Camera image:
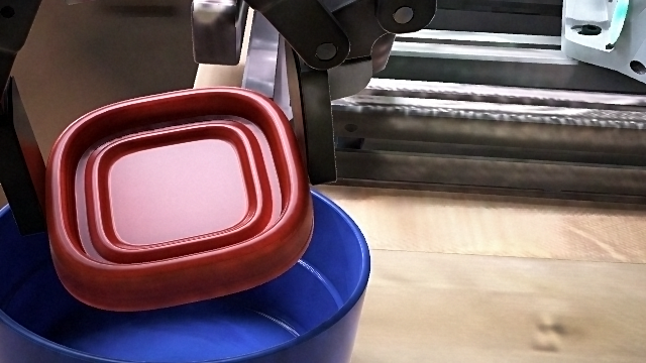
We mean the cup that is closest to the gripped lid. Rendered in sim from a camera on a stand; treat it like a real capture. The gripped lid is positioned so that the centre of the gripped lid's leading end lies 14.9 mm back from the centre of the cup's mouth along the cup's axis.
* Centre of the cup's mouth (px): [175, 246]
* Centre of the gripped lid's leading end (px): [174, 200]
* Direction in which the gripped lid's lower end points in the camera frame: [0.05, 0.69, 0.72]
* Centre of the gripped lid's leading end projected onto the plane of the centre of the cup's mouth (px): [174, 248]

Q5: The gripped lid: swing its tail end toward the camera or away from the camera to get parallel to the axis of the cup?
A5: Away

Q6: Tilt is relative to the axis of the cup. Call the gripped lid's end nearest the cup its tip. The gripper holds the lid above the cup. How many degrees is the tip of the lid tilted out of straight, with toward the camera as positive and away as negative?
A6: -17°

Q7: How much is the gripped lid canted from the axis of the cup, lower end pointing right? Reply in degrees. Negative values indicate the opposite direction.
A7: 8

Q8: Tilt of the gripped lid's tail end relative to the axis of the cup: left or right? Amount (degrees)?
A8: 8° left

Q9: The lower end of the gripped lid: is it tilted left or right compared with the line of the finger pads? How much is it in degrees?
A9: 1° left
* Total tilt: 19°
